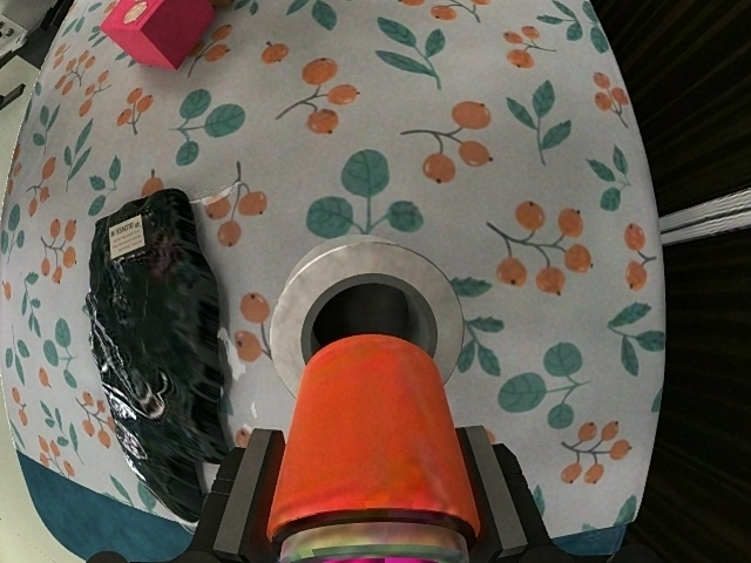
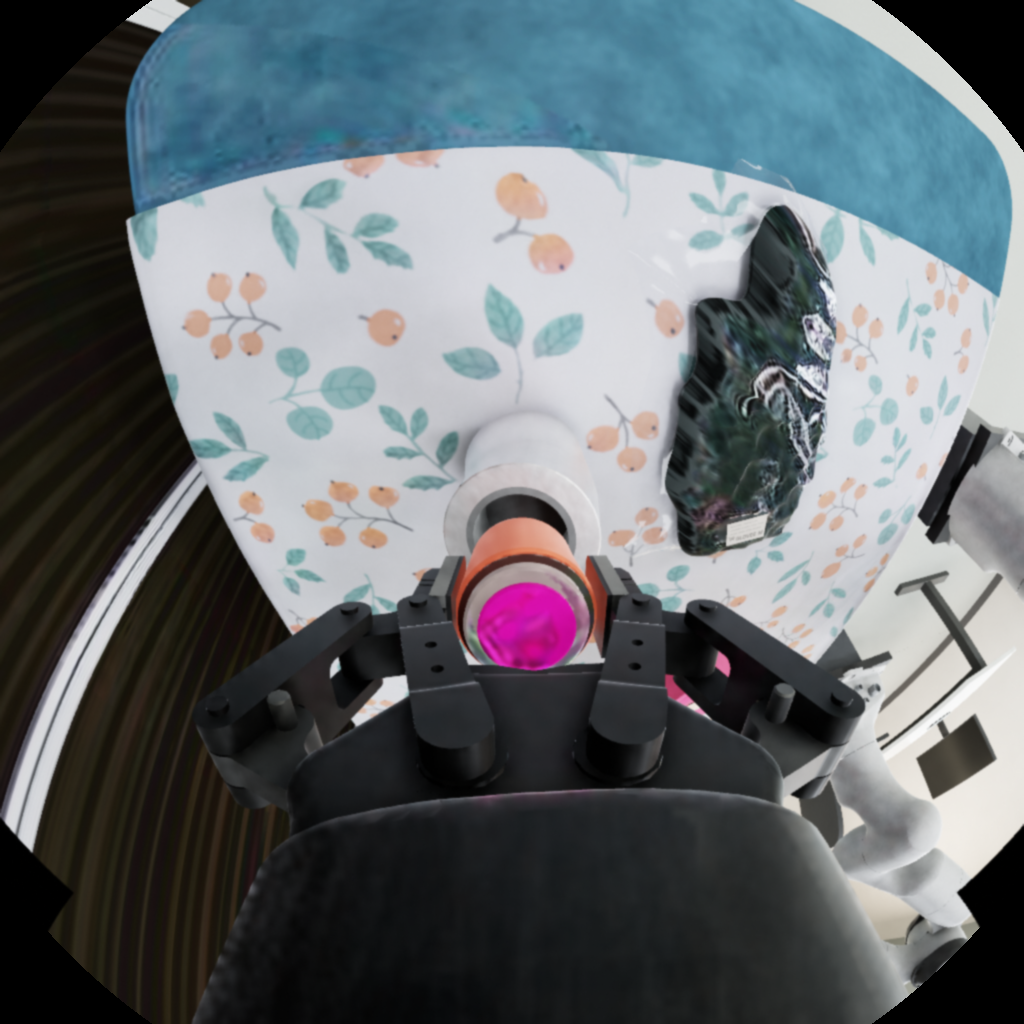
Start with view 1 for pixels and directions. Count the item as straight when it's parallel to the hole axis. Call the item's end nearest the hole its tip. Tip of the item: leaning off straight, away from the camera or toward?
Toward
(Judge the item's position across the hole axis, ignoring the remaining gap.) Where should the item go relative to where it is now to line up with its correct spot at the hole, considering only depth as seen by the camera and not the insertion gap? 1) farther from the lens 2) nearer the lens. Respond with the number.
2
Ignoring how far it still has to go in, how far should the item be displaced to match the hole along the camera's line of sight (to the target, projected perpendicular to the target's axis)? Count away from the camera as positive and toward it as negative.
-2 mm
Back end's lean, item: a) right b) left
b
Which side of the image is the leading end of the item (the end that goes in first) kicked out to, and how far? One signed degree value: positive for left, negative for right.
-12°
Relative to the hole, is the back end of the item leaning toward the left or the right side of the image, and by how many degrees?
Toward the left side, 12 degrees
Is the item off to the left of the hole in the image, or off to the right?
It's off to the left.
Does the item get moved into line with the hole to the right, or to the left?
right
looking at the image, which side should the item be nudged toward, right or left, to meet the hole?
right
